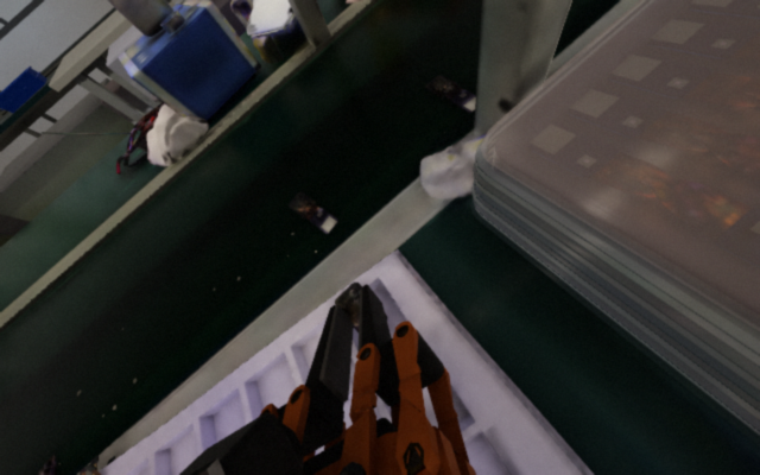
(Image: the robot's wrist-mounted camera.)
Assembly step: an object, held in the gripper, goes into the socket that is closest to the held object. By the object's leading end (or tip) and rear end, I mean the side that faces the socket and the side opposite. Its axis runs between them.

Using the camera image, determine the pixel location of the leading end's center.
[360, 309]
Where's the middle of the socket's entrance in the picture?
[373, 320]
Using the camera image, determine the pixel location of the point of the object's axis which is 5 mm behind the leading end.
[359, 311]
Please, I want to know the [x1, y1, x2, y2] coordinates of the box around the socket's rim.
[336, 276, 416, 371]
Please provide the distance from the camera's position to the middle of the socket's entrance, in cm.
19.5 cm
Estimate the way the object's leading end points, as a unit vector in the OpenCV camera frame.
[0.16, 0.06, 0.99]
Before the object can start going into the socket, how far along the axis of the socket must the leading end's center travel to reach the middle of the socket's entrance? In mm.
Hard to tell at this size: probably 0 to 18 mm. A closer look would help.
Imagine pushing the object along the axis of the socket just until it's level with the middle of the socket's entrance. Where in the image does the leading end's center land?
[367, 311]
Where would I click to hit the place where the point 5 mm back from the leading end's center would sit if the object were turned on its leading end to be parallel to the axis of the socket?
[358, 309]
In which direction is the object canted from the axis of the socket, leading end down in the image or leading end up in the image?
Up
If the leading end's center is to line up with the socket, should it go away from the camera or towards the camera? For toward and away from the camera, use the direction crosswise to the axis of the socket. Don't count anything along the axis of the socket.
Towards
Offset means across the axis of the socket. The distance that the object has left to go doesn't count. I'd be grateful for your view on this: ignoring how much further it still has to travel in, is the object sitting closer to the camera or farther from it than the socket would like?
farther
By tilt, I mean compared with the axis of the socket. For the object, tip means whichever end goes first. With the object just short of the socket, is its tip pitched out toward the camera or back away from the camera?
Back away from the camera
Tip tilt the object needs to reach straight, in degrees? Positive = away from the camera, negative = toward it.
-13°
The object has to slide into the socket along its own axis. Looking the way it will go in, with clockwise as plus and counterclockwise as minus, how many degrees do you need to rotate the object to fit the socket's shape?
+4°
